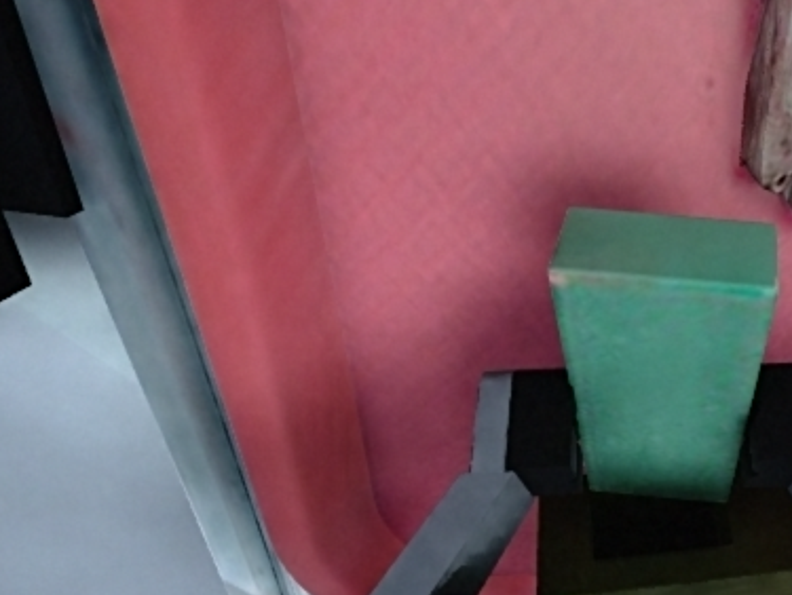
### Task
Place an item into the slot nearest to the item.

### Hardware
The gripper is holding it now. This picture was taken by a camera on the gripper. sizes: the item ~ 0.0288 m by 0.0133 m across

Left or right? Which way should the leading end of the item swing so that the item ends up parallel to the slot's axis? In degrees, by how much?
1° left

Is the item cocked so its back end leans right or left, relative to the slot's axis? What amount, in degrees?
1° left

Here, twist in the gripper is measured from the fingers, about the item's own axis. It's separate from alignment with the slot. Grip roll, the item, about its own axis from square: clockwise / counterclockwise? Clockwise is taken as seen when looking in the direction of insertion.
clockwise

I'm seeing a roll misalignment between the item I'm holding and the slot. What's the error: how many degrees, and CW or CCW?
12° CW

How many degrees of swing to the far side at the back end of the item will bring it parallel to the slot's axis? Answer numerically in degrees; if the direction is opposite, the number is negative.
-1

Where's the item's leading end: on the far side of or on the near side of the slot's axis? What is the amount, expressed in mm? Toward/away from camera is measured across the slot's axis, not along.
8.4 mm to the far side

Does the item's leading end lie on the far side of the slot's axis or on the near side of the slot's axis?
far side

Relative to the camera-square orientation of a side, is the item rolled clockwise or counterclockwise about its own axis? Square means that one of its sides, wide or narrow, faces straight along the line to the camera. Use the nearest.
clockwise

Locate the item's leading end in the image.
(661, 469)

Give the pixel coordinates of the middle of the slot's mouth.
(659, 519)

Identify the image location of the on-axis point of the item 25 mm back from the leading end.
(663, 404)

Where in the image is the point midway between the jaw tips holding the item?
(660, 372)

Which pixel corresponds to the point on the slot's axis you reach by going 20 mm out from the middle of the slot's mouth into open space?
(662, 478)

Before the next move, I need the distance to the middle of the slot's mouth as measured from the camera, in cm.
12.8 cm

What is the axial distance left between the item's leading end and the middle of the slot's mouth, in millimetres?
6.6

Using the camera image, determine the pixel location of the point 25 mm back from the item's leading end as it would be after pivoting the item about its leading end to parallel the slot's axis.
(666, 407)

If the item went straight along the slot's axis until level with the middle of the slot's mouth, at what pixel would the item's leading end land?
(660, 482)
